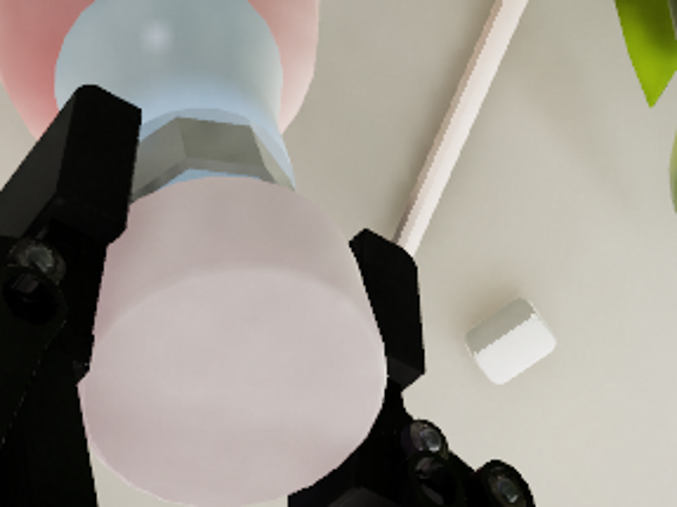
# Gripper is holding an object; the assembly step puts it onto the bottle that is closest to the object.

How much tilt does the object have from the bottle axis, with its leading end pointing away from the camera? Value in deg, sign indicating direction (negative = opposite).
-4
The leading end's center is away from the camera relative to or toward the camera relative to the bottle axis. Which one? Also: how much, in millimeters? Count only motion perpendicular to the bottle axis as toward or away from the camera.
5 mm toward
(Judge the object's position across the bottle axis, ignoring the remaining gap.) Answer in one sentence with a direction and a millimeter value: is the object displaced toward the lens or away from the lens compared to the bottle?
It is displaced 5 mm toward the lens.
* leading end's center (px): (218, 301)
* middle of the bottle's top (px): (208, 248)
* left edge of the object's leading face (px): (77, 332)
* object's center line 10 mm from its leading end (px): (227, 358)
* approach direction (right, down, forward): [-0.15, -0.45, 0.88]
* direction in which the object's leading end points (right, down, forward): [-0.12, -0.52, 0.85]
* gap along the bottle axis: 22 mm
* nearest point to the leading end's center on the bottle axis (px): (231, 341)
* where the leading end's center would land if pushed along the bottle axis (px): (196, 211)
